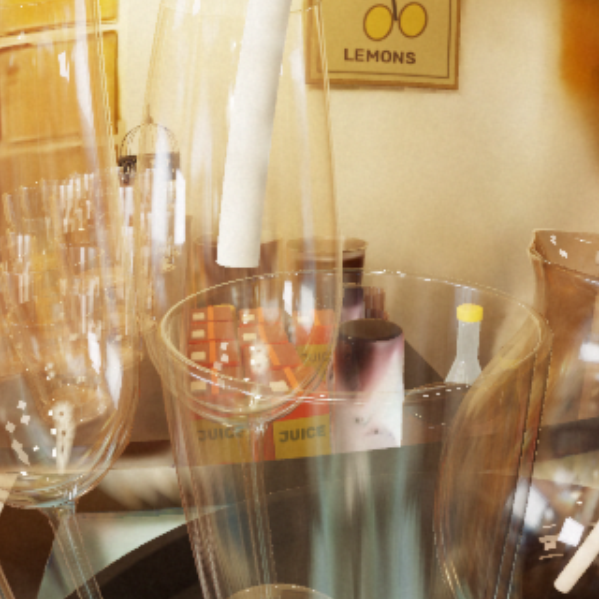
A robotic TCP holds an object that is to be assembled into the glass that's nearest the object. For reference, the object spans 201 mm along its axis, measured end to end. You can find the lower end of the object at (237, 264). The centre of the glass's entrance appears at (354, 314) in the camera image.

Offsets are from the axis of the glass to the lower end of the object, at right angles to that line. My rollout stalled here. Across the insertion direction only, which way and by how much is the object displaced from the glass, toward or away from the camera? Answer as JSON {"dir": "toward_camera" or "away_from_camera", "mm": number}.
{"dir": "away_from_camera", "mm": 23.8}
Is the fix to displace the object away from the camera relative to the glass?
No
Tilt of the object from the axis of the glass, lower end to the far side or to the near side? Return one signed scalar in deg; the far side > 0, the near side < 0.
-5
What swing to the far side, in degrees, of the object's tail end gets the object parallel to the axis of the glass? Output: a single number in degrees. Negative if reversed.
-5
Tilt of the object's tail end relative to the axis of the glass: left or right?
Right
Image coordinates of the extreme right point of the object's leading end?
(258, 265)
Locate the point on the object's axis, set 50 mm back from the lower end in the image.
(270, 2)
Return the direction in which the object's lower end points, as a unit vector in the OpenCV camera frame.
[-0.13, 0.97, 0.22]
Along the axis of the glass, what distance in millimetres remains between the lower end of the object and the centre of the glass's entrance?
2.9 mm
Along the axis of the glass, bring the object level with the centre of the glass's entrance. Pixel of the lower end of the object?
(238, 279)
